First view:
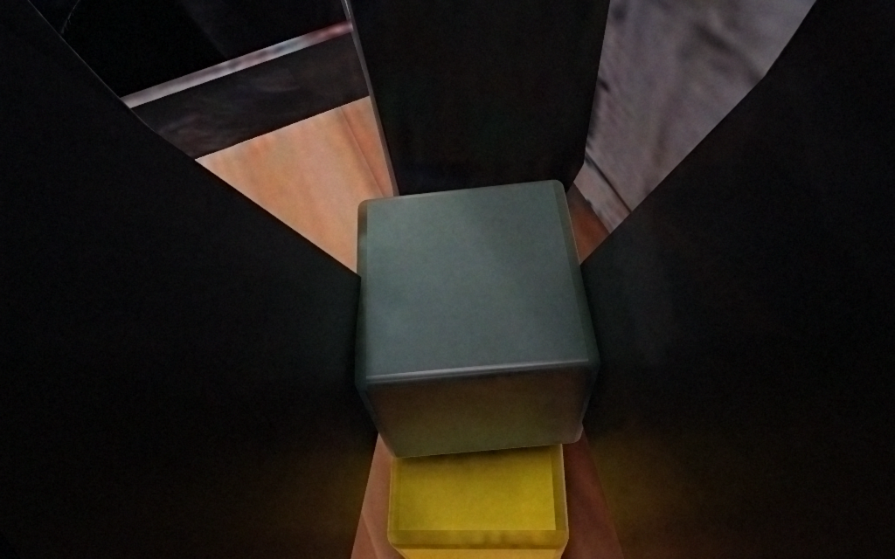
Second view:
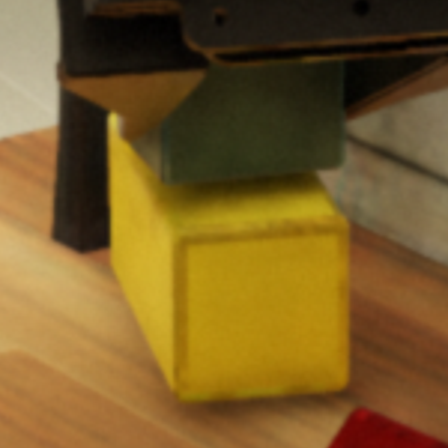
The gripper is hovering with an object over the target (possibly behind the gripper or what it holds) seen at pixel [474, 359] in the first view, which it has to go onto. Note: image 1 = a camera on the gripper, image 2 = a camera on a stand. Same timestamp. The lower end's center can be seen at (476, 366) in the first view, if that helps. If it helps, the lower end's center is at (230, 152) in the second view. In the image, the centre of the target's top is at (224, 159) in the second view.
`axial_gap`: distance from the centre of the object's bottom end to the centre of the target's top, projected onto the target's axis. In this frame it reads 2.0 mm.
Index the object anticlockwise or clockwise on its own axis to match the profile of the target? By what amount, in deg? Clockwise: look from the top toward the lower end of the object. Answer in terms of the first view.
5 degrees clockwise
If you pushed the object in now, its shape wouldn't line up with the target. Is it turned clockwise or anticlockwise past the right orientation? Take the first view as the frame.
It's turned anticlockwise past it.
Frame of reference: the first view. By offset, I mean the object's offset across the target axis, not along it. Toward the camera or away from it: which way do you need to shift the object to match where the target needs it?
Away
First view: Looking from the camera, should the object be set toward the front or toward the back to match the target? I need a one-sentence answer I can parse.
It should be set toward the back.
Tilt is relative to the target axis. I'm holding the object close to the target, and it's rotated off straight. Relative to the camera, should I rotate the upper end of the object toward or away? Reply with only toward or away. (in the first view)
toward
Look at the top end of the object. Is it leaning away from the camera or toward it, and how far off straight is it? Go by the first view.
Away from the camera, 2 degrees
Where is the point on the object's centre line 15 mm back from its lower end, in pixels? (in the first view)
(471, 324)
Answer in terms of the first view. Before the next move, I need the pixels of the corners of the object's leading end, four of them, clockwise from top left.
(388, 300), (552, 284), (581, 444), (390, 461)
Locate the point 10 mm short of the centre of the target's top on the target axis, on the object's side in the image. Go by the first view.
(471, 334)
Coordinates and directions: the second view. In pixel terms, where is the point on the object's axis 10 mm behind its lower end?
(229, 92)
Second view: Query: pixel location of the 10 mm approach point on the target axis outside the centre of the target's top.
(224, 100)
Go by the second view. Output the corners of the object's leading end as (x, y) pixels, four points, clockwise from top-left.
(115, 135), (294, 118), (347, 170), (162, 189)
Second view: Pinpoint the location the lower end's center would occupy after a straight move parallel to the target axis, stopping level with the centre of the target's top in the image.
(230, 164)
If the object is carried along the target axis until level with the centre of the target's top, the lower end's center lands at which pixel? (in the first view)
(477, 371)
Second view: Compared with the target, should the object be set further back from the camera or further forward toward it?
Further back
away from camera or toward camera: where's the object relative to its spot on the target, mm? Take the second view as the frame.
toward camera, 2.1 mm
